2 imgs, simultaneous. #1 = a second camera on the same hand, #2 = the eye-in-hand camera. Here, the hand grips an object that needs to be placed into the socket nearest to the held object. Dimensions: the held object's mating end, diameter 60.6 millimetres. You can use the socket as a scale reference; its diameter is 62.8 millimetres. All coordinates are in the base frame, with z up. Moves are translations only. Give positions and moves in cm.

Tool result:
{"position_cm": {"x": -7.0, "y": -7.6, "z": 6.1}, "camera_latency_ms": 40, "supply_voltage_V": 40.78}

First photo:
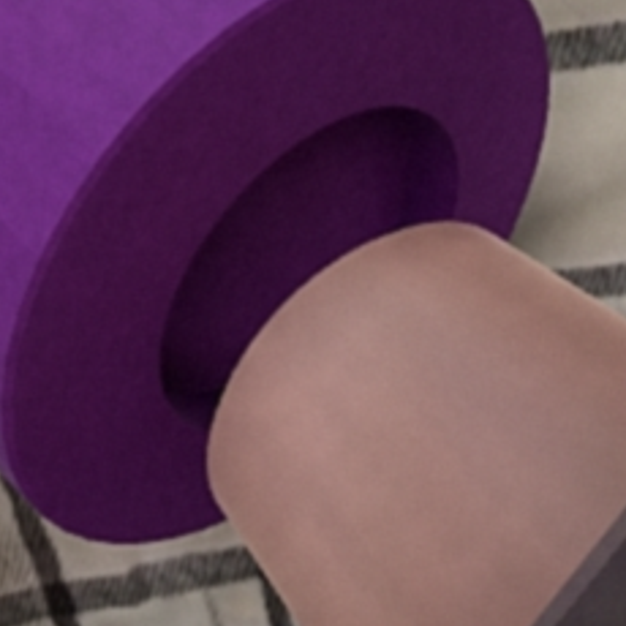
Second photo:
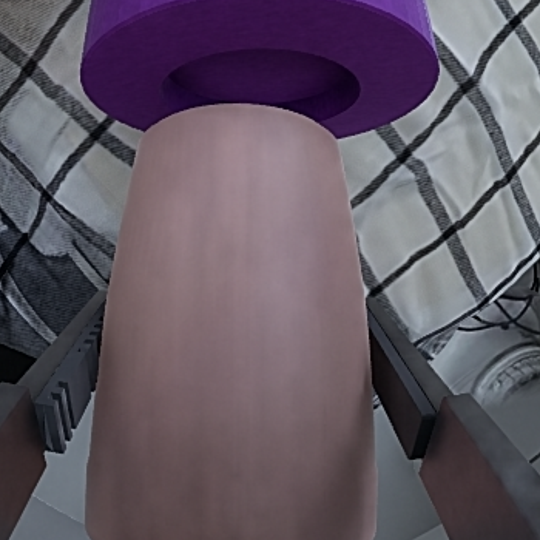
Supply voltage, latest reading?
40.78 V
